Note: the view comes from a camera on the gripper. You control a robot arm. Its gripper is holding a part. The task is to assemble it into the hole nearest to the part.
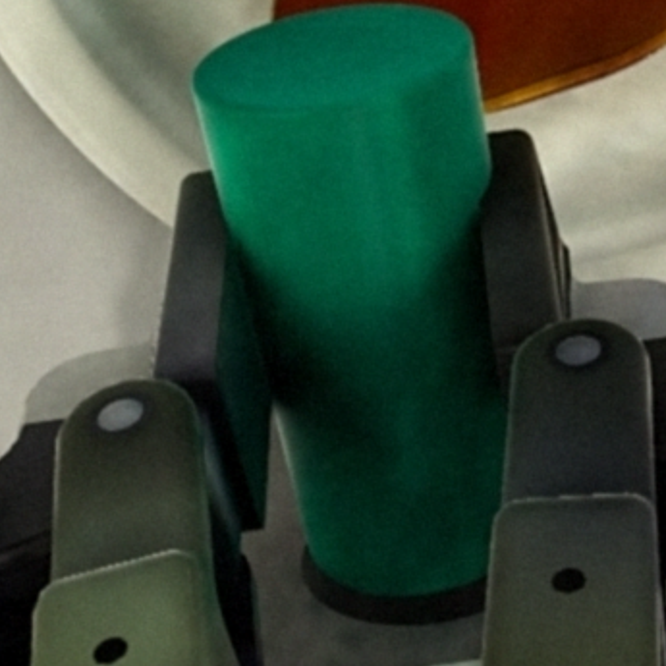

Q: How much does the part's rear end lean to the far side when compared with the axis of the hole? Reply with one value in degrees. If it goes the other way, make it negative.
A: -4

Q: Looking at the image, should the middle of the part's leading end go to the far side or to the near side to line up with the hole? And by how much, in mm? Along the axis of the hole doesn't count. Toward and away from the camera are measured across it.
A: 0 mm

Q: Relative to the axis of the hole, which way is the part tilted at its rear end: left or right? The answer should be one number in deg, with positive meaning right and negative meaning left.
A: -2

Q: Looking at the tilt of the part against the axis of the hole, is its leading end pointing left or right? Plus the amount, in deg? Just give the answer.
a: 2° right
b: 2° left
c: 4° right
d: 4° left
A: a

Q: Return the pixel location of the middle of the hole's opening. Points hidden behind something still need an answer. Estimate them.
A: (430, 545)

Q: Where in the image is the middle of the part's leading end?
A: (424, 520)

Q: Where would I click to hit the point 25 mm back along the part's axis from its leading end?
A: (389, 345)

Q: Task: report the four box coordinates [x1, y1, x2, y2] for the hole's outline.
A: [301, 475, 559, 625]

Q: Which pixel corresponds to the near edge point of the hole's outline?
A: (442, 622)

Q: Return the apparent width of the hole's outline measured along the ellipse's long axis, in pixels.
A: 260 px

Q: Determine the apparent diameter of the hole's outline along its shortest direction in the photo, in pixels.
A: 145 px

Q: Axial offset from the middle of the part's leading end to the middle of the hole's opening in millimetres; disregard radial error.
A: 3 mm

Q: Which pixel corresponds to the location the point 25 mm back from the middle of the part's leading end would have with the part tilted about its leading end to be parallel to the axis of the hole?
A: (395, 337)

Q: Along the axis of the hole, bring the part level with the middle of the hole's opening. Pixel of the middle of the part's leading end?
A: (428, 544)

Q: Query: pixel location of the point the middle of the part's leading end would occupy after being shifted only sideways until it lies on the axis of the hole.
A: (426, 521)
